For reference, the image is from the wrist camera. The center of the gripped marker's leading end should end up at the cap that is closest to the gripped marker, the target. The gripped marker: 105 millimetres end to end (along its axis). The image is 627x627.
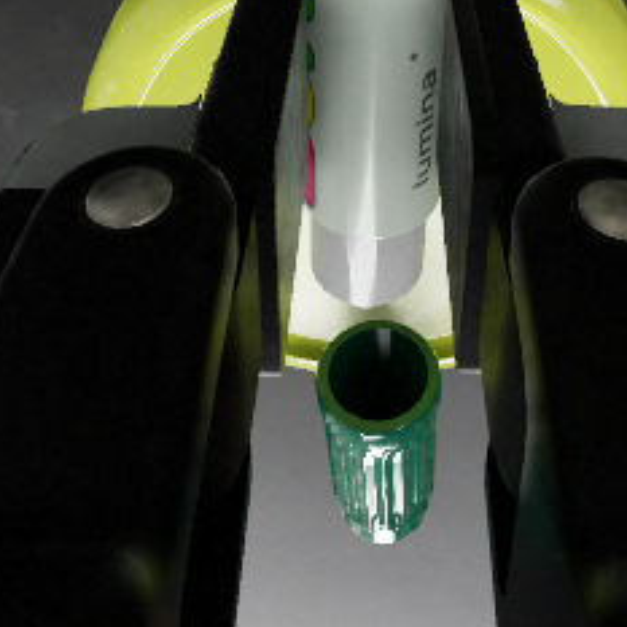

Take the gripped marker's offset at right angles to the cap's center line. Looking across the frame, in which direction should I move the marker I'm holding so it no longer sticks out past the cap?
To the right.

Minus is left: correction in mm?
1.2 mm

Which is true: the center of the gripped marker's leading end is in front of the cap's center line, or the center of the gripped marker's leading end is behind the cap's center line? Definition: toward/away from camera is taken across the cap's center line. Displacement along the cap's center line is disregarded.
In front

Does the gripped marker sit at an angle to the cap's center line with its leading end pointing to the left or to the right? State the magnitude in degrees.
Left, 3°

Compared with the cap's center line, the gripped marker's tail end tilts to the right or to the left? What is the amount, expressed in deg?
Right, 3°
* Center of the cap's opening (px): [378, 372]
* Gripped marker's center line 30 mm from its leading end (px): [370, 107]
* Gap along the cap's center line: 26.4 mm
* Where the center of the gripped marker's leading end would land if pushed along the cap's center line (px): [373, 437]
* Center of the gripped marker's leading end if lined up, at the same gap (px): [371, 241]
